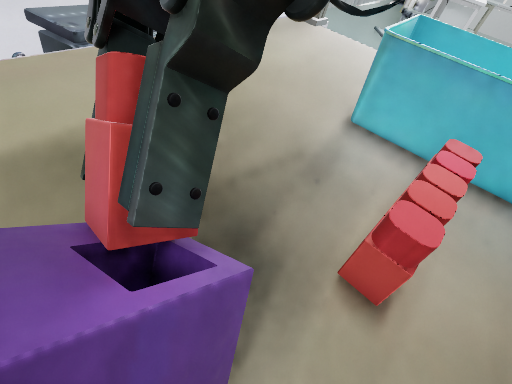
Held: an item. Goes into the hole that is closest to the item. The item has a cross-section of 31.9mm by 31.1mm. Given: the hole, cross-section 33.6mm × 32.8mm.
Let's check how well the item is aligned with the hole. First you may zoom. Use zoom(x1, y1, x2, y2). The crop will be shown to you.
zoom(0, 104, 280, 384)
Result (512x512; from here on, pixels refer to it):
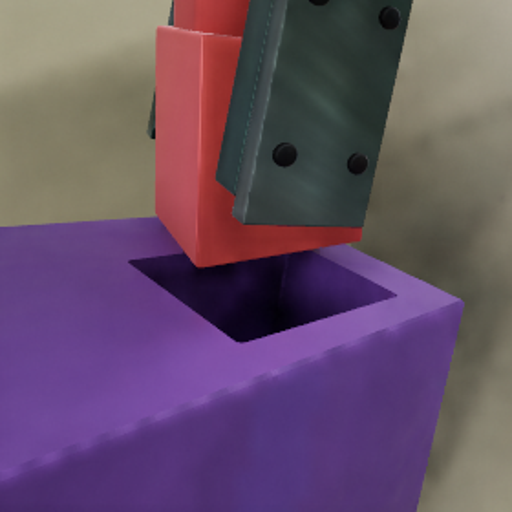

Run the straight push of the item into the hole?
No. Tilt the item's tail end 7° right and 3° farther from the camera, pivoting on its leading end. Twist it 14° counterclockwise, as seen from its tail end. Move the item 4.0 mm right and 18.7 mm closer to the camera. Then guide it straight in.

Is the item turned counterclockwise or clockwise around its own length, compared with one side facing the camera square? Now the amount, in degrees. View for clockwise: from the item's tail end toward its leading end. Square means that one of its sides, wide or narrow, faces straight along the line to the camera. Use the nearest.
Counterclockwise, 21°
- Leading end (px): (257, 226)
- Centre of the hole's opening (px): (270, 279)
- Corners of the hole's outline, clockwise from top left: (125, 260), (289, 239), (399, 295), (239, 344)
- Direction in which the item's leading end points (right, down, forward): [-0.12, 0.97, 0.20]
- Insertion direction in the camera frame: [-0.22, 0.97, 0.12]
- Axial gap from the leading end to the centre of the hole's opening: 3.4 mm
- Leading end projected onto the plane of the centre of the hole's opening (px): (255, 242)
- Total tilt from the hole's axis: 7°
